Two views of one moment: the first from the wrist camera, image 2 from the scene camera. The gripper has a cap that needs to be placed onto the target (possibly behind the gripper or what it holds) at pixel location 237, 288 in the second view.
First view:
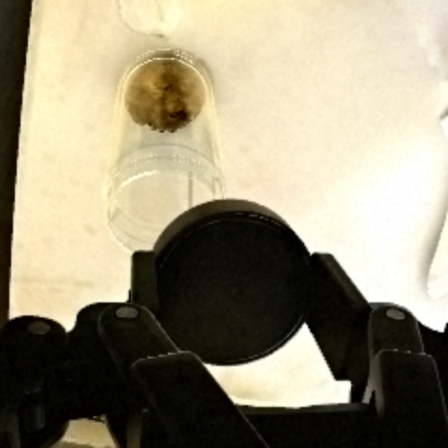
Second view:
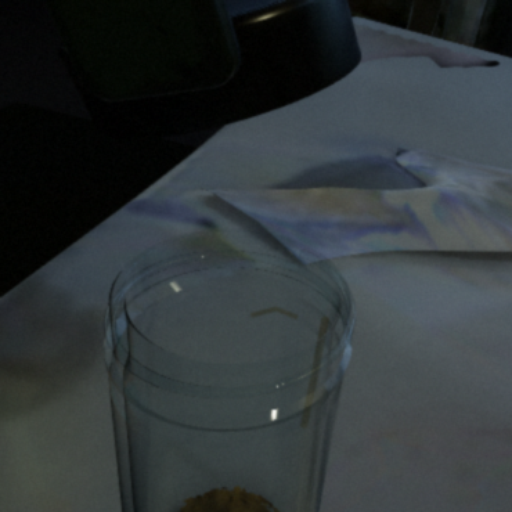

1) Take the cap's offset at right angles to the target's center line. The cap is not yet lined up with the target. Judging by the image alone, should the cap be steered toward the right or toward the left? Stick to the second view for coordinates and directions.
Toward the right
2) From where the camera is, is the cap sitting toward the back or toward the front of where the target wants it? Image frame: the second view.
back
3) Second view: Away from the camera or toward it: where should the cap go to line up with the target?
Toward it
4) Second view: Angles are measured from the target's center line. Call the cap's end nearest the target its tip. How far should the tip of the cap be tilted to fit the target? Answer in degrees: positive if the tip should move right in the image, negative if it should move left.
-21°
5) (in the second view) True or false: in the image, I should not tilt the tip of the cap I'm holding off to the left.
False
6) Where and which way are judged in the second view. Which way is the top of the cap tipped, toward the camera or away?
away
